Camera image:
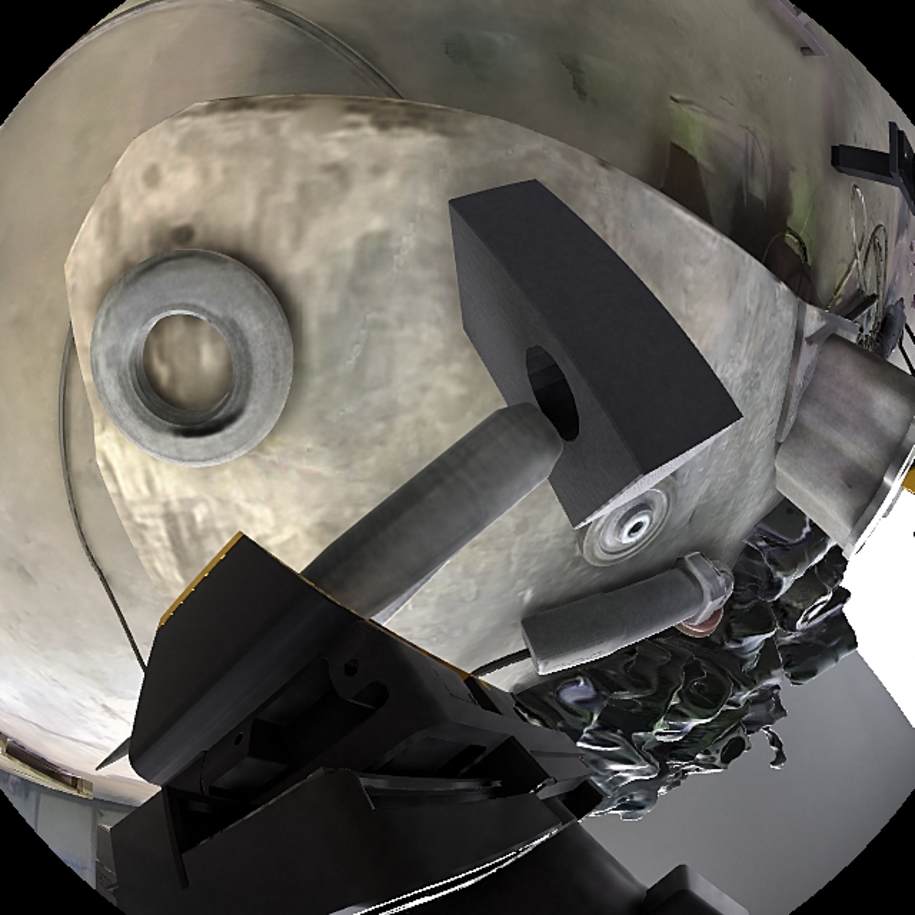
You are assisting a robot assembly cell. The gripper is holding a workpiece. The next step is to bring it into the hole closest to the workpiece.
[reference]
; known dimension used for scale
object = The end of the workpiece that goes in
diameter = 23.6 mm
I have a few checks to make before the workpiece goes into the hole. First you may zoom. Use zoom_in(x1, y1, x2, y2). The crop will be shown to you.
zoom_in(270, 290, 710, 730)
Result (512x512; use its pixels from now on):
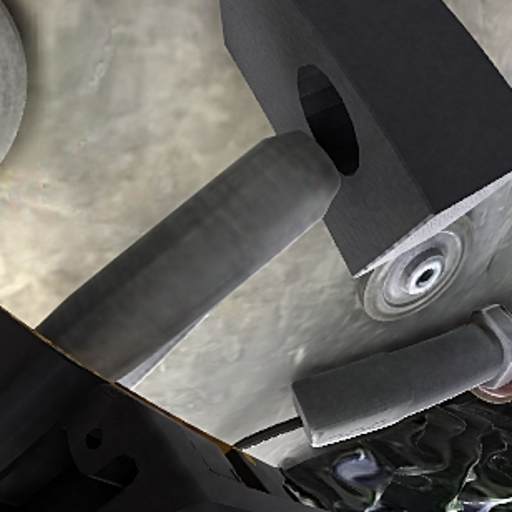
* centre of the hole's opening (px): x=326, y=120
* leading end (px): x=316, y=158
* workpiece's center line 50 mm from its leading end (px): x=155, y=289
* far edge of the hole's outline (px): x=309, y=129
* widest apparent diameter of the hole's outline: 123 px
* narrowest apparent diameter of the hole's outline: 42 px
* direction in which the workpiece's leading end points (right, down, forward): [0.77, -0.63, 0.08]
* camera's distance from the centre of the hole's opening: 10.9 cm
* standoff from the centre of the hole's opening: 4.9 mm
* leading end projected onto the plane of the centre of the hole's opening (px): x=333, y=150
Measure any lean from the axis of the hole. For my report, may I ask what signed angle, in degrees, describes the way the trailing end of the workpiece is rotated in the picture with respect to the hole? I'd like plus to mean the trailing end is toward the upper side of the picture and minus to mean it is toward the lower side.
-15°
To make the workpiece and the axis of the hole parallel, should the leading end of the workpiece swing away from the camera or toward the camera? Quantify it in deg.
toward, 1°
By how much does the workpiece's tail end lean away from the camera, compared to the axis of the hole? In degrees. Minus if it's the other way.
-1
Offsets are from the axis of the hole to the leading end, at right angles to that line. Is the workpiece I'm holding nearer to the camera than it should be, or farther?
It's farther than it should be.
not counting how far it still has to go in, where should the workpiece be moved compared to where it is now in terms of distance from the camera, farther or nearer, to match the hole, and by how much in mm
nearer, 4.3 mm
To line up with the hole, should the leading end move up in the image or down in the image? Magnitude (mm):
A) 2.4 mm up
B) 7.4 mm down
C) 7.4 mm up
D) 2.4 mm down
C
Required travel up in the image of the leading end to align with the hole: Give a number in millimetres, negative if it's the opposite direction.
7.4
